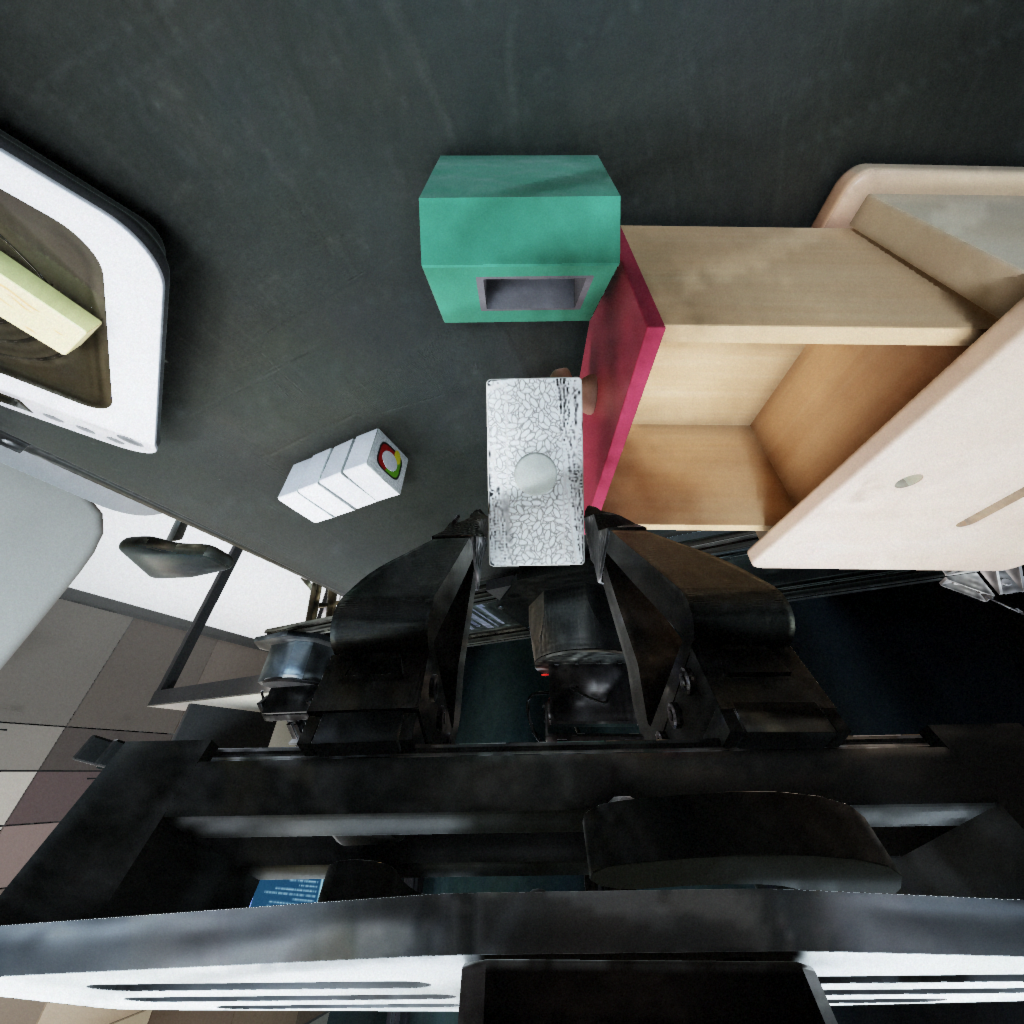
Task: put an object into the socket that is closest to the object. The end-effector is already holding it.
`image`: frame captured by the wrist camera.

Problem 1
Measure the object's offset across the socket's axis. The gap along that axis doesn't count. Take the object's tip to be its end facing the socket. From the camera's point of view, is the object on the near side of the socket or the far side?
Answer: The far side.
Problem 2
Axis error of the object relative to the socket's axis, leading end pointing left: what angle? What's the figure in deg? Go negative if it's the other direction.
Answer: 0
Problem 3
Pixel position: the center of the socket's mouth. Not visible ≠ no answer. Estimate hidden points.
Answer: (532, 294)
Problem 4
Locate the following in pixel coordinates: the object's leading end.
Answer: (532, 384)
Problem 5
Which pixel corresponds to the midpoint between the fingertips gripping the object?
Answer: (534, 516)
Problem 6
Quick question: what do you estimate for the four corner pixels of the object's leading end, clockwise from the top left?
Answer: (486, 378), (582, 375), (572, 389), (490, 392)
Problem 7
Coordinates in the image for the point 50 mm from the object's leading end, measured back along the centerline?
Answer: (534, 511)
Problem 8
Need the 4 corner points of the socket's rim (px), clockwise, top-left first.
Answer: (483, 279), (586, 277), (574, 307), (486, 309)
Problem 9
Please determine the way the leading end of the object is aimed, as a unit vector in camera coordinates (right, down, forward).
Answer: [-0.02, -1.00, -0.10]
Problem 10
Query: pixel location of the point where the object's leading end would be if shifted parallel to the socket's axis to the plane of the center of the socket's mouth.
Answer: (531, 298)
